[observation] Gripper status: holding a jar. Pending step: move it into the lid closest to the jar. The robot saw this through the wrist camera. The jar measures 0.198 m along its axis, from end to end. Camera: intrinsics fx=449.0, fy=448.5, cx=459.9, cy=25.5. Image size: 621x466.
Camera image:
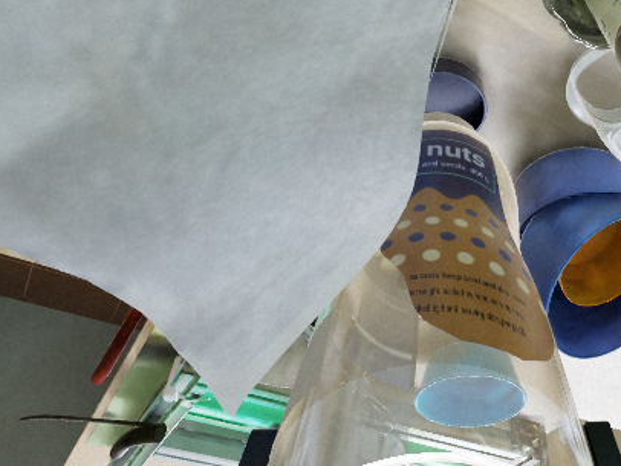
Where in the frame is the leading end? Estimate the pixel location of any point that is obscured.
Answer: (436, 157)

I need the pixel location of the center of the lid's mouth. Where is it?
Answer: (438, 110)

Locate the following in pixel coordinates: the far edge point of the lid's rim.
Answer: (437, 145)

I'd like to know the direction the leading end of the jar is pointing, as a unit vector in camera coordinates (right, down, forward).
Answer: [-0.04, -0.15, 0.99]

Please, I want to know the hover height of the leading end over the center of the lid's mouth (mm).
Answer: 26.5 mm

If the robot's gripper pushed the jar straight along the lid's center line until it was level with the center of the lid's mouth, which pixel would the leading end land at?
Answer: (437, 128)

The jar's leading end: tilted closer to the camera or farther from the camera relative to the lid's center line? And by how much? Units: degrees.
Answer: Farther, 20°

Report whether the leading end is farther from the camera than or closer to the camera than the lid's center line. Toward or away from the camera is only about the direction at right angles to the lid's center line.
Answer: Farther

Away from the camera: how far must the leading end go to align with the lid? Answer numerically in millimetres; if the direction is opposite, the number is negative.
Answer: -15.7

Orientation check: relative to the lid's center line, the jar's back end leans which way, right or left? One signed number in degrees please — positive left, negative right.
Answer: 0
